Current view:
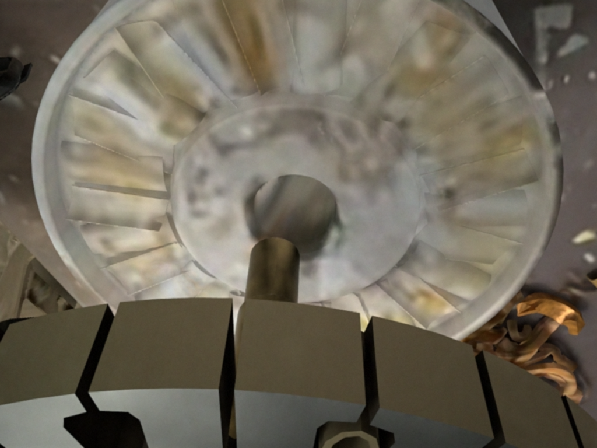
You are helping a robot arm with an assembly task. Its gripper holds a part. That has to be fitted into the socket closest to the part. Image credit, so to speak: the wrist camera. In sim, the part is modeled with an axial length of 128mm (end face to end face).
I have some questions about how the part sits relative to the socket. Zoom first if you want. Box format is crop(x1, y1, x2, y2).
crop(140, 130, 410, 400)
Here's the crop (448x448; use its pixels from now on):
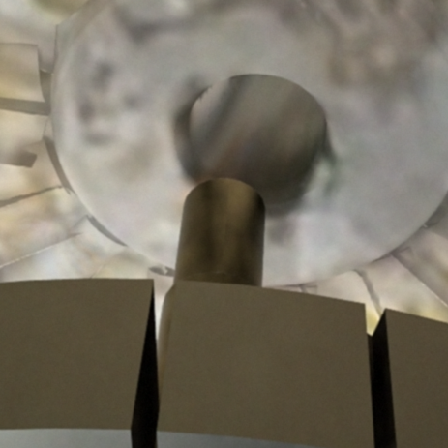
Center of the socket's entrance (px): (256, 142)
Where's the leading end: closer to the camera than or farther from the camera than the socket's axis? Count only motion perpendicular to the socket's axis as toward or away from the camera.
Farther
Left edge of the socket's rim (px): (175, 135)
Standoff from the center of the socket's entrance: 3 mm
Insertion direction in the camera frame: [0.04, -0.62, 0.78]
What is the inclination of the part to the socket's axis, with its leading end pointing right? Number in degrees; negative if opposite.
-1
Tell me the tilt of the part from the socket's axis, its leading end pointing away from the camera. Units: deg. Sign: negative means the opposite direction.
0
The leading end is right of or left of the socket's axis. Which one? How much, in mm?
Left, 4 mm
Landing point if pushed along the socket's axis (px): (226, 195)
